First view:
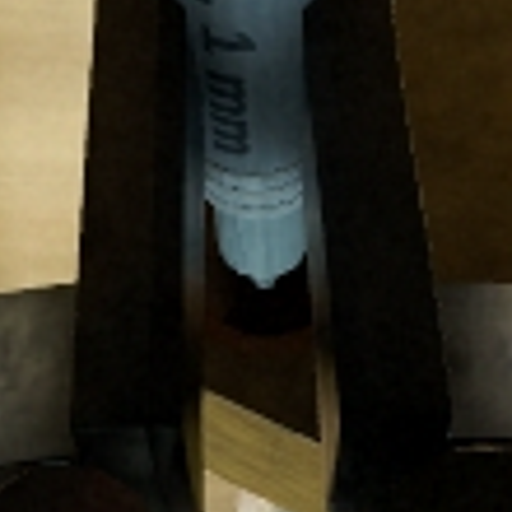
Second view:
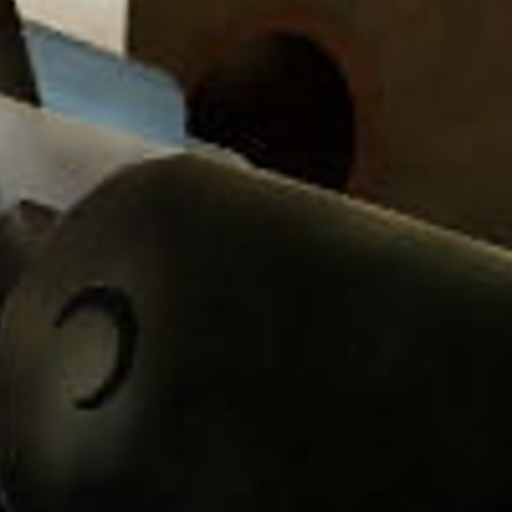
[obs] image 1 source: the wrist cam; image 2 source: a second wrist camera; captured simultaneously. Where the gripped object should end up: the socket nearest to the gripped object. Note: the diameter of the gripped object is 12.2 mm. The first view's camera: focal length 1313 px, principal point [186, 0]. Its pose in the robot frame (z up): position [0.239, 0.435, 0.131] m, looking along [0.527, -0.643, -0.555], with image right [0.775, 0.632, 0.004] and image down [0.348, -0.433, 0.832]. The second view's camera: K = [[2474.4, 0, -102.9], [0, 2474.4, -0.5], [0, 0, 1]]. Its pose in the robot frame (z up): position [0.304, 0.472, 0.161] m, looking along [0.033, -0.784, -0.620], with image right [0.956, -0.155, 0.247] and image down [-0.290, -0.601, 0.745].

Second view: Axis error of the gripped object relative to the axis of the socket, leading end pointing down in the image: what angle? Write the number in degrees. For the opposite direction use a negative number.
3

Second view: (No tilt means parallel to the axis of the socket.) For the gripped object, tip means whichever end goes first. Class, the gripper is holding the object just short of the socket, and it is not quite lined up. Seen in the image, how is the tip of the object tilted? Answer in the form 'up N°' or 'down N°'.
down 3°

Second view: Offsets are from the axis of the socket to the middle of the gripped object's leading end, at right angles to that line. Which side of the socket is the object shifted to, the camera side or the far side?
The camera side, 2.1 mm.

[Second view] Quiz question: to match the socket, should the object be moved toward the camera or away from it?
Away from it

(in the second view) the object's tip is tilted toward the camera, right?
yes

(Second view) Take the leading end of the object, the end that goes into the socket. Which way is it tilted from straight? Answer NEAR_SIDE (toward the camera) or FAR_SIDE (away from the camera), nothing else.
NEAR_SIDE

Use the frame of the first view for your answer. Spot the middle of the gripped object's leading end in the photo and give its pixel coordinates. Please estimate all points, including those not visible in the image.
[265, 281]

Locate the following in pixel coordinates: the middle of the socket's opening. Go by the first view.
[266, 264]

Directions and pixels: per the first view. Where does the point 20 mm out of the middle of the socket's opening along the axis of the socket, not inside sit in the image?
[261, 181]

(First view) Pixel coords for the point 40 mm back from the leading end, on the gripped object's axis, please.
[251, 48]

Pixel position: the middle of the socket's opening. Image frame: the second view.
[260, 151]

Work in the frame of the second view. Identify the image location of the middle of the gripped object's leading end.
[246, 180]

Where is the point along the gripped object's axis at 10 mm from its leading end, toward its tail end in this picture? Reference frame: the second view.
[127, 136]

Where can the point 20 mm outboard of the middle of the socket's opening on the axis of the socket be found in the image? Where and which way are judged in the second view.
[27, 82]

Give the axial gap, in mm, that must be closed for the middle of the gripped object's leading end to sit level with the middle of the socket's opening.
2.6 mm

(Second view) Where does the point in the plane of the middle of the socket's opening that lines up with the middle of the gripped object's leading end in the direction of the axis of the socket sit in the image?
[274, 188]

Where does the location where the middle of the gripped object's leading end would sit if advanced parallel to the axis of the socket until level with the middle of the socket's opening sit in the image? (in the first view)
[266, 290]

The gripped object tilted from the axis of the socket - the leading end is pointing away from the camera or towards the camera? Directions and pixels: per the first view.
towards

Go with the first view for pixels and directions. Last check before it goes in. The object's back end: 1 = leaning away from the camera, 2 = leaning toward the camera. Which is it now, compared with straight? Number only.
1
